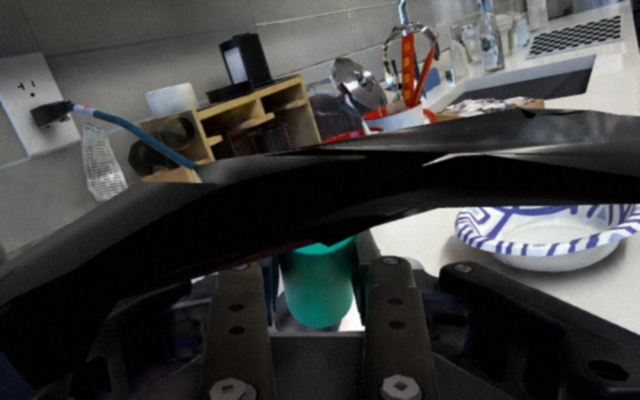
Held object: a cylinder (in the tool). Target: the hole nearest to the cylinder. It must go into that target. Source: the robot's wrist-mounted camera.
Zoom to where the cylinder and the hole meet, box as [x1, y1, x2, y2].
[240, 240, 400, 400]
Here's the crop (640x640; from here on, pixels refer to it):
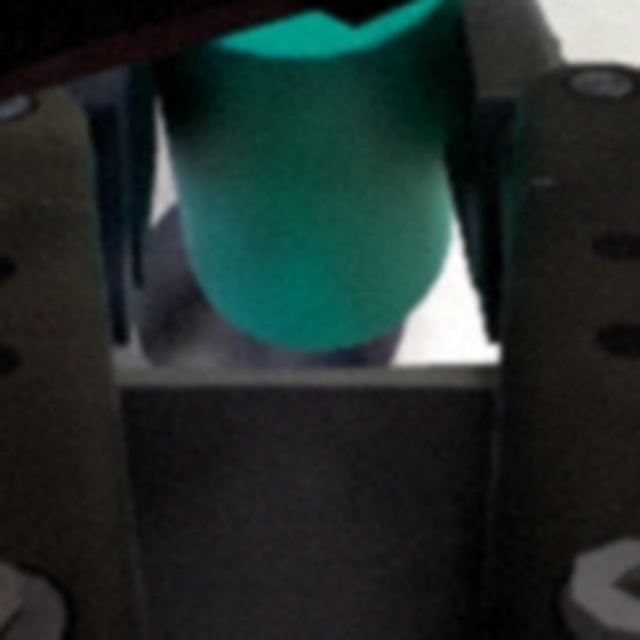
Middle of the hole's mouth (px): (270, 292)
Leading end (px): (319, 224)
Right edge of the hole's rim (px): (407, 315)
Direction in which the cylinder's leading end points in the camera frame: [0.03, 0.62, 0.78]
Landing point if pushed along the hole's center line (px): (310, 276)
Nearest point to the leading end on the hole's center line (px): (277, 241)
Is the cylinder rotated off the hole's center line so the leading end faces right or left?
Right
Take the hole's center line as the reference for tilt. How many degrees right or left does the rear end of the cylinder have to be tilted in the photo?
6° right.
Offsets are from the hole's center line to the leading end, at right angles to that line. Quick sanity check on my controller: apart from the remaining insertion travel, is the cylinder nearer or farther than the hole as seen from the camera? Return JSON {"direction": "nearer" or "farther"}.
{"direction": "farther"}
